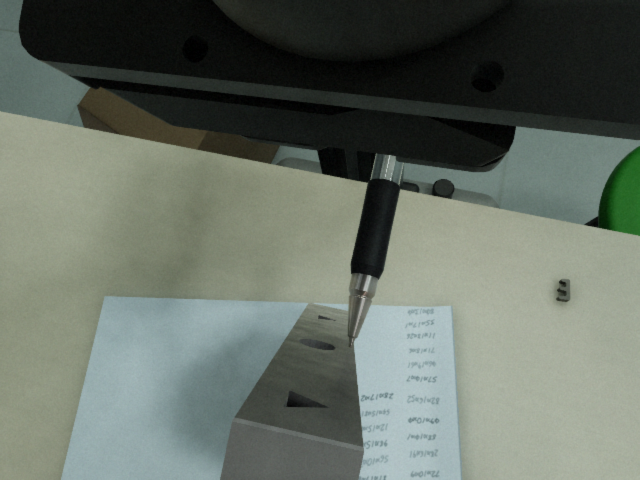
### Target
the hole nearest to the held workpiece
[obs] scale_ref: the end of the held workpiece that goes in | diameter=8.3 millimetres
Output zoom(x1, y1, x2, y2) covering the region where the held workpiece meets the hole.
zoom(270, 230, 440, 400)
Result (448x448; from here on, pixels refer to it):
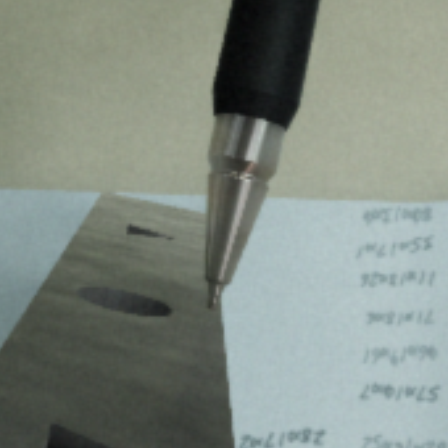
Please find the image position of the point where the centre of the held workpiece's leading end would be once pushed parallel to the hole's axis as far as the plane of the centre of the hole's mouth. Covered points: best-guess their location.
(208,321)
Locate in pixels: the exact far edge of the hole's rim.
(128,291)
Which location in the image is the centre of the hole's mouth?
(124,301)
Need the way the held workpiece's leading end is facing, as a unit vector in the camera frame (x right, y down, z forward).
[-0.22, 0.95, -0.23]
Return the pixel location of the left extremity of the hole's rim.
(76,290)
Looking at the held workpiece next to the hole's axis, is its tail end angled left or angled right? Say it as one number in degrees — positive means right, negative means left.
1
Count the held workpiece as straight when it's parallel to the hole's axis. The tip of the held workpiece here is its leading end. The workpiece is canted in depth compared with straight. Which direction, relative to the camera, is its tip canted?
Toward the camera
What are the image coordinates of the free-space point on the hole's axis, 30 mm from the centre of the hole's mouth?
(177,45)
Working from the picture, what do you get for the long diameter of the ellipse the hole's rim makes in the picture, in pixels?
99
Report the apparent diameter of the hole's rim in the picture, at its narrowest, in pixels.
21
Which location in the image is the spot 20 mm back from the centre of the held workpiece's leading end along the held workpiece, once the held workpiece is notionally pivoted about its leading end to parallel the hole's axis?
(246,137)
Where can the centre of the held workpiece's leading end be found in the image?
(211,310)
